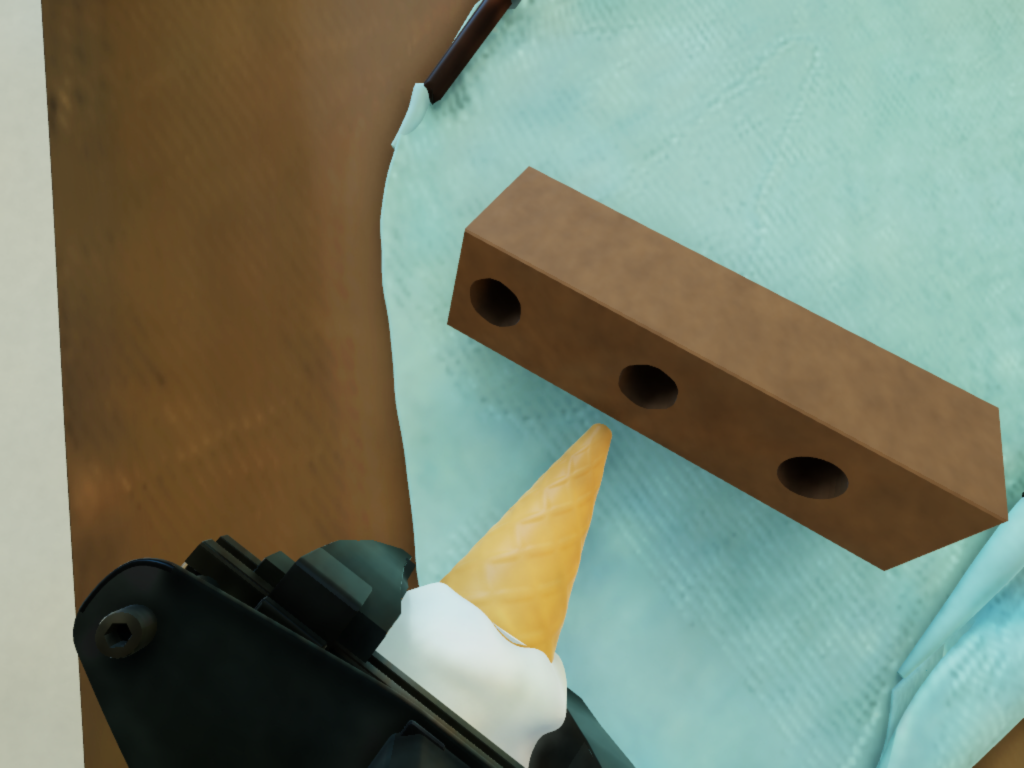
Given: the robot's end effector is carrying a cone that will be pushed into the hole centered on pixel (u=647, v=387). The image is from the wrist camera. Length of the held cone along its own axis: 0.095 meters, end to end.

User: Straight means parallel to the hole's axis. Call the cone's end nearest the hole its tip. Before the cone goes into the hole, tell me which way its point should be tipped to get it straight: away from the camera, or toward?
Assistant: Away
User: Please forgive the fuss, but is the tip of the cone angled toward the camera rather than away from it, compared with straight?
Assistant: Yes
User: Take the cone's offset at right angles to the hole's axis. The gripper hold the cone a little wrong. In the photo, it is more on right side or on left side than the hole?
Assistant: Left side
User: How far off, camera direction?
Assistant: 15.7 mm too far from the camera.
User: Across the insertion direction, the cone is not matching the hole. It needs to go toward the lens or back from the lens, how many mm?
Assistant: Toward the lens, 15.7 mm.
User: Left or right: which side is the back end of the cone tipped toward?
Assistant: Left
